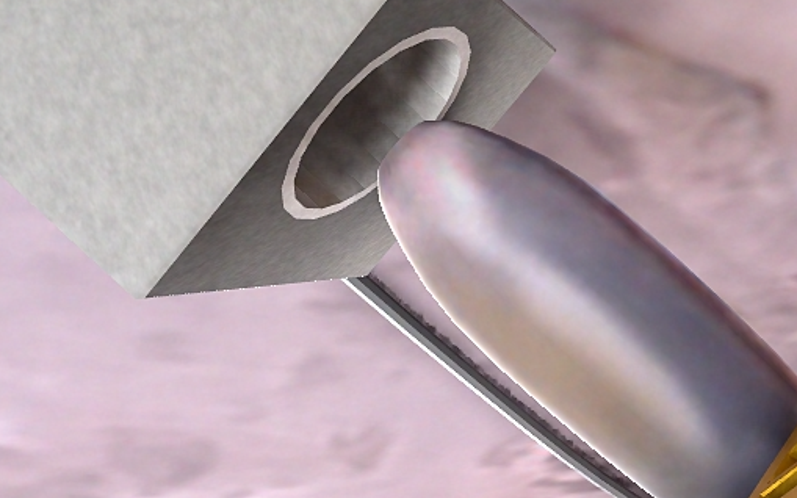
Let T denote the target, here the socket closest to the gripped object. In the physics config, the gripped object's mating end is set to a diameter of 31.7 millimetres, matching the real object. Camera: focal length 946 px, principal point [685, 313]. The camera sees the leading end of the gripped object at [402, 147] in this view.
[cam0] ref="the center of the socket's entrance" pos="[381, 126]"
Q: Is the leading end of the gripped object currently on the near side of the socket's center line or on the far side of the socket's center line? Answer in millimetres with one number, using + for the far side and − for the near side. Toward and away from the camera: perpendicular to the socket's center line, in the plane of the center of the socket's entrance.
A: 9.6

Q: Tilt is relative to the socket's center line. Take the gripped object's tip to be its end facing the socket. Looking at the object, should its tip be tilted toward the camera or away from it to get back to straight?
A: away

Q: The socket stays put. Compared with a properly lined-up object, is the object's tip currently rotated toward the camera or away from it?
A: The tip is rotated 7° toward the camera.

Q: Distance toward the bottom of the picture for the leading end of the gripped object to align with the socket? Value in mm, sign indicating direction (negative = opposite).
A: -0.2

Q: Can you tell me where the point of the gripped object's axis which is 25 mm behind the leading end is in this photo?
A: [520, 252]

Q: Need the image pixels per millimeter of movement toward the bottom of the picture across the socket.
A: 6.7

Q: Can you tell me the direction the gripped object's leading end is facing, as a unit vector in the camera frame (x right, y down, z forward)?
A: [-0.74, -0.67, -0.12]

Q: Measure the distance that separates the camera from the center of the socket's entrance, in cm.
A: 15.2 cm

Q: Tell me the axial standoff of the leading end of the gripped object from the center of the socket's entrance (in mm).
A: 1.2 mm

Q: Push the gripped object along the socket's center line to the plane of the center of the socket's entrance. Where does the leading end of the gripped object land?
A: [397, 142]

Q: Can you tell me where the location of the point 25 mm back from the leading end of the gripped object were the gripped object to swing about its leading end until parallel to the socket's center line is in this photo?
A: [517, 252]
